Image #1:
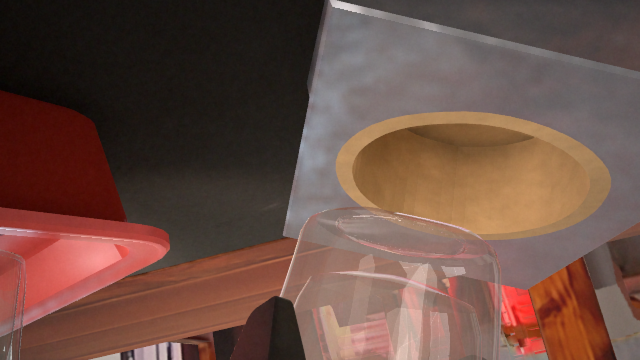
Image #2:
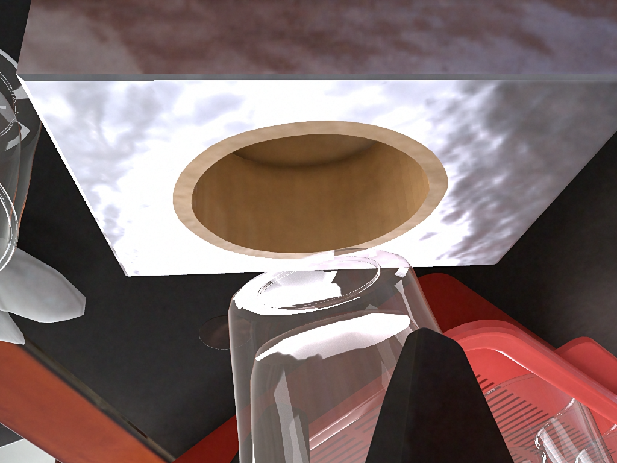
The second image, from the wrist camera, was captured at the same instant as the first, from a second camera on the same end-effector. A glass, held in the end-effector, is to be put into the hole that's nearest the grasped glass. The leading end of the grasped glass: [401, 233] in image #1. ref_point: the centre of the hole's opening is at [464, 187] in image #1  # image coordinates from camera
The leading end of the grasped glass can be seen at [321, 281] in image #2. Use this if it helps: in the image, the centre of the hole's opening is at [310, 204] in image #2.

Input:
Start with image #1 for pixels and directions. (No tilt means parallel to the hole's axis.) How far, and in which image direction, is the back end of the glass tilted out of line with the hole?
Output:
3° to the left

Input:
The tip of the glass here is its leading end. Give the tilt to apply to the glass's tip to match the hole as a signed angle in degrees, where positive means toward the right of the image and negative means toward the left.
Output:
-3°

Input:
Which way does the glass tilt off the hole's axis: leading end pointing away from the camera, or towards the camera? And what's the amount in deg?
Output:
Towards, 8 deg

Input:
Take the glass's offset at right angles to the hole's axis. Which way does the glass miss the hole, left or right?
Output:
left

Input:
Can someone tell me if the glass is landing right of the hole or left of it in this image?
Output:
It's landing left of it.
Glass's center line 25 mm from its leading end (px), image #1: [382, 341]
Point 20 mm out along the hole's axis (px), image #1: [457, 264]
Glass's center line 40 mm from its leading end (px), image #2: [361, 451]
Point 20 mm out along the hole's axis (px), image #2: [316, 283]
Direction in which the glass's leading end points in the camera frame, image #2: [-0.20, -0.89, 0.42]
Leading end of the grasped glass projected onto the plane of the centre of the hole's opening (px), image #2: [317, 229]
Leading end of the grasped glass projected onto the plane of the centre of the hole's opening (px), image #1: [408, 180]
